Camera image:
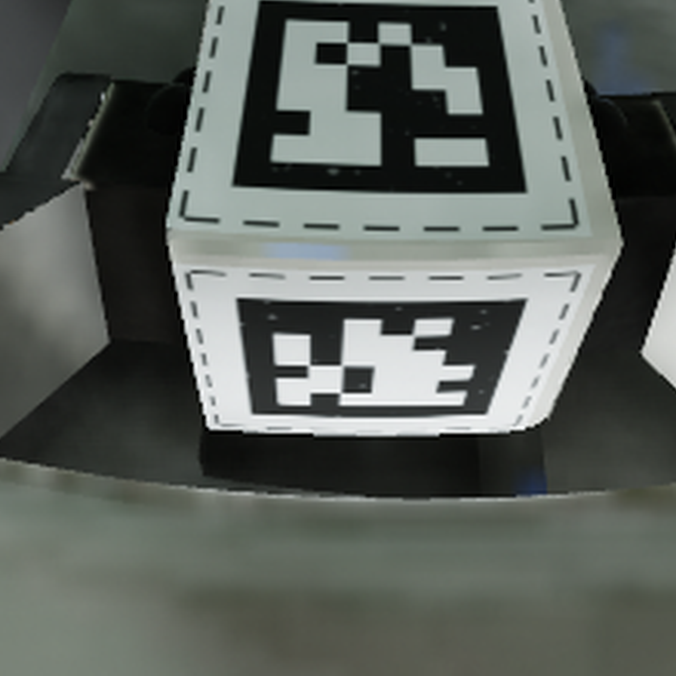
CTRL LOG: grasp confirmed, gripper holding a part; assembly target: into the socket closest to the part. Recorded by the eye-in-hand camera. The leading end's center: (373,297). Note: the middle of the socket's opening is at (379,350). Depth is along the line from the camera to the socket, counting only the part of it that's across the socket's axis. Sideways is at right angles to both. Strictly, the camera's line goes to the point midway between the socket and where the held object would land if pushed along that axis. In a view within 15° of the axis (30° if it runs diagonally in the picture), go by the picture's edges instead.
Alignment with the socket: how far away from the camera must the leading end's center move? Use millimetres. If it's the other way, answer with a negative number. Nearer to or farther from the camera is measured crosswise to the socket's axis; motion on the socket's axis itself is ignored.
-3
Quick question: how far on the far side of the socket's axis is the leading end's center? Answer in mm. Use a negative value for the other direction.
3
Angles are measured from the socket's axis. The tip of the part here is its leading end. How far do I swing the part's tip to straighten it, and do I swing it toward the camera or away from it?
6.0°, toward the camera
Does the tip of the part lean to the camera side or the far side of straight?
It leans to the far side, by 6.0°.
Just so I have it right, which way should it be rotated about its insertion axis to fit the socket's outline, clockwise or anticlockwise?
Clockwise
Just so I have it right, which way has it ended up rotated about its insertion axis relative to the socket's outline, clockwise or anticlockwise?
Anticlockwise
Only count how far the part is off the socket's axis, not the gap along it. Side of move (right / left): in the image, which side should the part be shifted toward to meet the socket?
Right
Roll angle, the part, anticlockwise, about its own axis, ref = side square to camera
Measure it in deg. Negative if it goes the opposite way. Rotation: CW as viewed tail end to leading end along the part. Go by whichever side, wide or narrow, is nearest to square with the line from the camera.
5.2
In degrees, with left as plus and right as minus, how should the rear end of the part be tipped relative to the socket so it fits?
-8.8°
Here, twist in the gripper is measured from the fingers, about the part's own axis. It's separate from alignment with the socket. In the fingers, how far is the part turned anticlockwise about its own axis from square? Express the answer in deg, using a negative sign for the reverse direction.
1.5
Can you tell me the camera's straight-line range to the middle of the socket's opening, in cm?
9.3 cm
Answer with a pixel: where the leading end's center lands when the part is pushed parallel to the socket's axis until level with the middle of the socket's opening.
(364,318)
